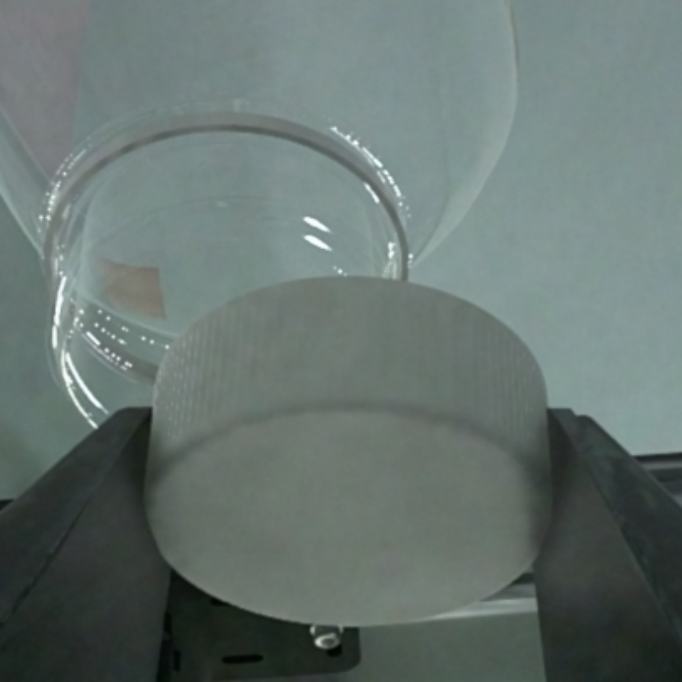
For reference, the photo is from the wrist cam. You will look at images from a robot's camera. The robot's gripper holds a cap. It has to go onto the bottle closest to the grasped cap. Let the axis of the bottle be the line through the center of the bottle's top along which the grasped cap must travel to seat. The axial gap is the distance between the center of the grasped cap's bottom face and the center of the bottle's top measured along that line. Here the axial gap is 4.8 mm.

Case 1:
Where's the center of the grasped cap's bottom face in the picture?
(351, 408)
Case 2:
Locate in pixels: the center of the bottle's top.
(229, 367)
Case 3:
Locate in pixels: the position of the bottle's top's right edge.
(398, 360)
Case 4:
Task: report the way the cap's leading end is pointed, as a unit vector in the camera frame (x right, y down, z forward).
[0.00, -0.78, 0.62]
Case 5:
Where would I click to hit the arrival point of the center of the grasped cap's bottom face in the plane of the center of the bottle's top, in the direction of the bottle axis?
(349, 377)
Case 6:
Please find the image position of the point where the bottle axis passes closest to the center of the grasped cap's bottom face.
(229, 399)
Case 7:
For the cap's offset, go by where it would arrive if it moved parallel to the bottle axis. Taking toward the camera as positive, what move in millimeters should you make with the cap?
2.3 mm
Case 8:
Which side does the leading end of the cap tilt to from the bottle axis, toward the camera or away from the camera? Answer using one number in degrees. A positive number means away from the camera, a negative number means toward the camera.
-5
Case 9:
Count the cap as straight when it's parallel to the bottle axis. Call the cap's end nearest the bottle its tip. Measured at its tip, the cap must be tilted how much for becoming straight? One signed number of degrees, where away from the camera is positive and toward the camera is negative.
+5°
